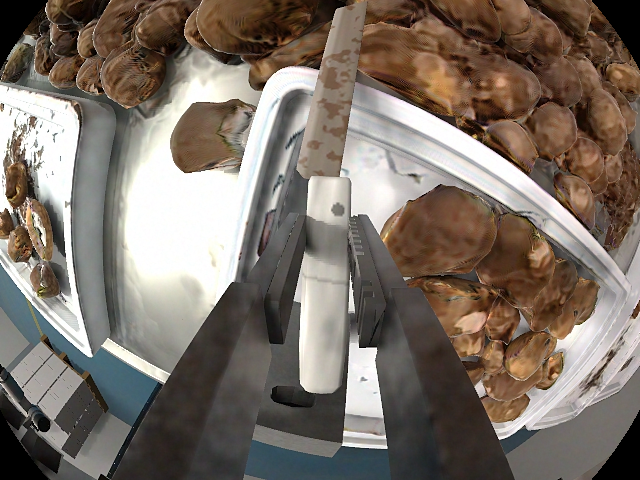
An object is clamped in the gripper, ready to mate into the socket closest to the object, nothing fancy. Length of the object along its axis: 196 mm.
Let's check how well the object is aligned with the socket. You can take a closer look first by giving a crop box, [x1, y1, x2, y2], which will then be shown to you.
[240, 260, 420, 440]
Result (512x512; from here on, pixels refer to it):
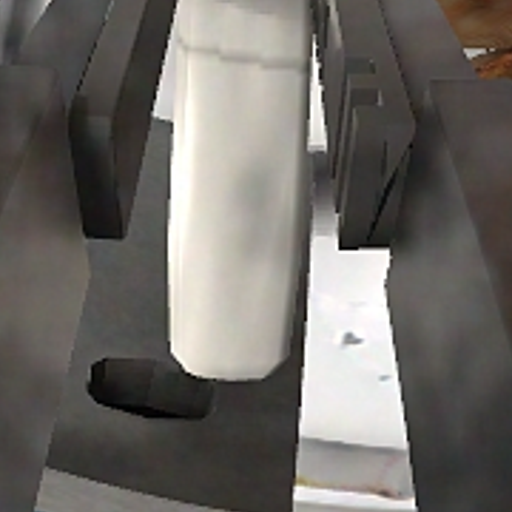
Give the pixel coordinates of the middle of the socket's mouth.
(152, 388)
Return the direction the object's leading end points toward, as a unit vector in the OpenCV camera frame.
[-0.05, 0.99, 0.10]
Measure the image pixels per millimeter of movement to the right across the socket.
5.7
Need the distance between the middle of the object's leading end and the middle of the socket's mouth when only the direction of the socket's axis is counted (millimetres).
8.6
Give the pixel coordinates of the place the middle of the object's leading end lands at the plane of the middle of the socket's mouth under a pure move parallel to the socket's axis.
(218, 397)
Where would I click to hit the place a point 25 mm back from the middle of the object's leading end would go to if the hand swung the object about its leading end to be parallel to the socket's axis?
(262, 282)
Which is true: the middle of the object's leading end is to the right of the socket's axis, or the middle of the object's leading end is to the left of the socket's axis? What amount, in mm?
11.5 mm right
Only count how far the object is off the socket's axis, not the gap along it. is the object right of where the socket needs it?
yes
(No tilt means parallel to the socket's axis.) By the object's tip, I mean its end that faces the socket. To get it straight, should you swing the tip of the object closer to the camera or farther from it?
farther
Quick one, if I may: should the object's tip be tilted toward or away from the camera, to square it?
Away
